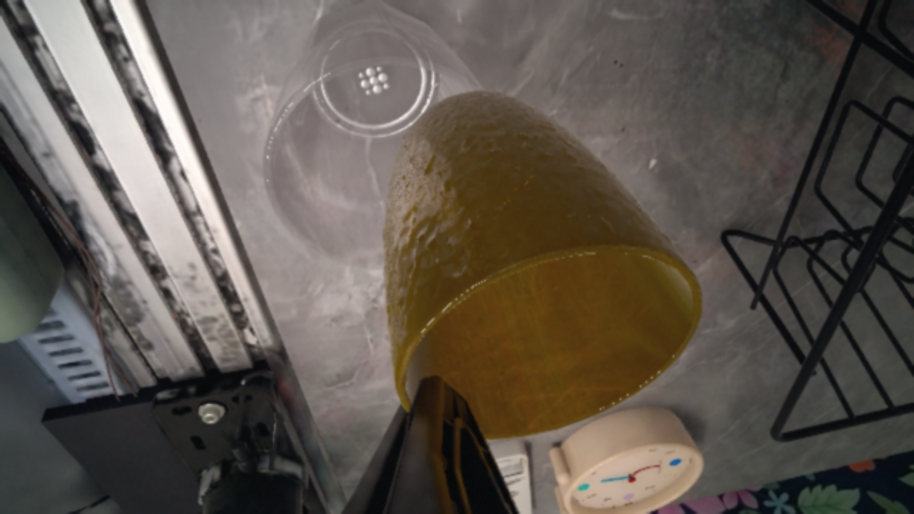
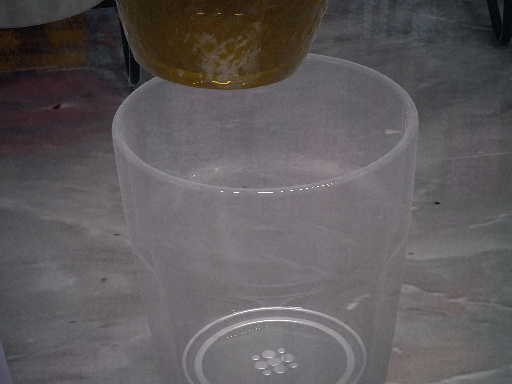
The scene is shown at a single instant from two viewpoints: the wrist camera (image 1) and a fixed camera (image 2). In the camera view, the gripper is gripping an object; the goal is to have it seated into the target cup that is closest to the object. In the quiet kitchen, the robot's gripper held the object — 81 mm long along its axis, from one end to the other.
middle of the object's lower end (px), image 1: (471, 156)
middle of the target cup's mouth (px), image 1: (392, 178)
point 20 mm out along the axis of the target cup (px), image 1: (398, 211)
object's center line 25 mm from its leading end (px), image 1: (490, 205)
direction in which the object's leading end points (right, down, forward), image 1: [-0.22, -0.70, 0.68]
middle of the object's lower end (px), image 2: (218, 56)
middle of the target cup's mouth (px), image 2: (264, 116)
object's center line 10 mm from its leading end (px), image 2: (219, 23)
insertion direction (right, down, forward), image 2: [0.04, 0.87, 0.50]
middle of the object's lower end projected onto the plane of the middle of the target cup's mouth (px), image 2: (219, 78)
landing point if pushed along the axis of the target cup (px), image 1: (466, 145)

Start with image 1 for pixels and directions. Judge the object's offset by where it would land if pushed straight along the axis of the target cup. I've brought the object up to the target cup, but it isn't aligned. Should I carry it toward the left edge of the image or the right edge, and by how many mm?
The left edge, 27.3 mm

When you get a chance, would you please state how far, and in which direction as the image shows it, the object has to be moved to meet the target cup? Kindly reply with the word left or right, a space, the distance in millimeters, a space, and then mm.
left 27.3 mm

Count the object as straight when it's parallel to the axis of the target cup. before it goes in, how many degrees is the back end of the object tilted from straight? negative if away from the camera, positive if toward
-6°

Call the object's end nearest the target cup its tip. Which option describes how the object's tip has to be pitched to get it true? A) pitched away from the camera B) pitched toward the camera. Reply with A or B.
A

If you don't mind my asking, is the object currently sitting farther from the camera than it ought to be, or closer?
closer

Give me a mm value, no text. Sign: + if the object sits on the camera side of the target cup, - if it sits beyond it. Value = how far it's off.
4.0

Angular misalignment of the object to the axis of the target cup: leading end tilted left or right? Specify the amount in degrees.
left, 1°

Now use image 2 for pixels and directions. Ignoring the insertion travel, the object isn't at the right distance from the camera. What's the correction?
Bring it closer to the camera.

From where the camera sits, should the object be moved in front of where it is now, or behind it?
in front

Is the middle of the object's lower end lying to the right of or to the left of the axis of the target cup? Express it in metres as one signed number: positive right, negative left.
-0.0122
